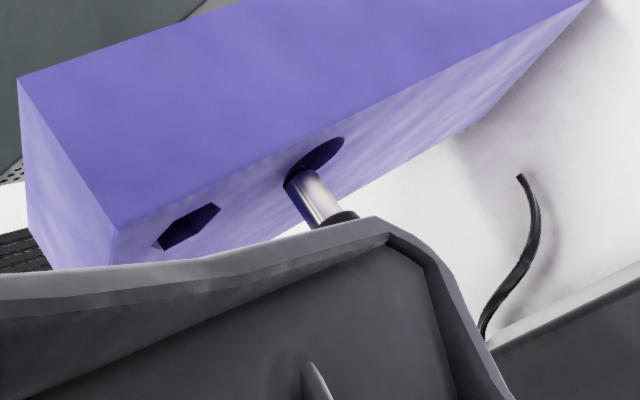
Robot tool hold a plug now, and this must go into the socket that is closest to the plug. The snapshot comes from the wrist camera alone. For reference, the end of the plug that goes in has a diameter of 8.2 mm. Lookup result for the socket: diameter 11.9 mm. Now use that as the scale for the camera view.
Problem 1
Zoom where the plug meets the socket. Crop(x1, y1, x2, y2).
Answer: crop(190, 70, 370, 250)
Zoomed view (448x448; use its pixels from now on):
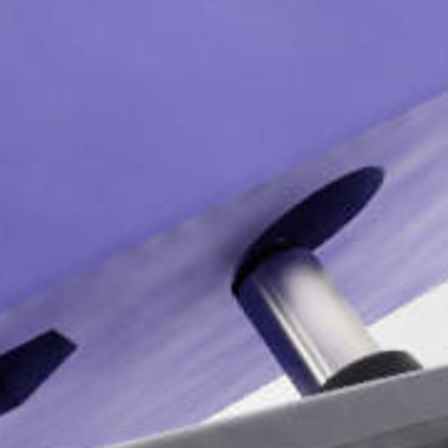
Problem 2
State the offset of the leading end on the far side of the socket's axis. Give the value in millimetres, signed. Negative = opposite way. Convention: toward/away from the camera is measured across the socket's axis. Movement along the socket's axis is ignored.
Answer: -5
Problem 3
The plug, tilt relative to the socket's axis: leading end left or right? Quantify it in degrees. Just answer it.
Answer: 1 degree right
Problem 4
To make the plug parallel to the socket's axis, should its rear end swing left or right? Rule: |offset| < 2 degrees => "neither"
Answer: neither
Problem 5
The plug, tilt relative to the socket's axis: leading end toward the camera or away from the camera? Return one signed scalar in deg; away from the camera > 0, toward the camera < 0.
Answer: +13
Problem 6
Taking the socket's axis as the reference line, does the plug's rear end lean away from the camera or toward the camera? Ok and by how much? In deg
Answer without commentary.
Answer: 13 degrees toward
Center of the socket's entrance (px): [309, 226]
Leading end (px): [266, 265]
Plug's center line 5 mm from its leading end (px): [309, 326]
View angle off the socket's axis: 75 degrees
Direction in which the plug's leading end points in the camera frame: [-0.52, -0.75, 0.42]
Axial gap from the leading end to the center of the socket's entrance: 2 mm
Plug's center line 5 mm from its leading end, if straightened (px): [314, 330]
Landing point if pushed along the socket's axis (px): [252, 245]
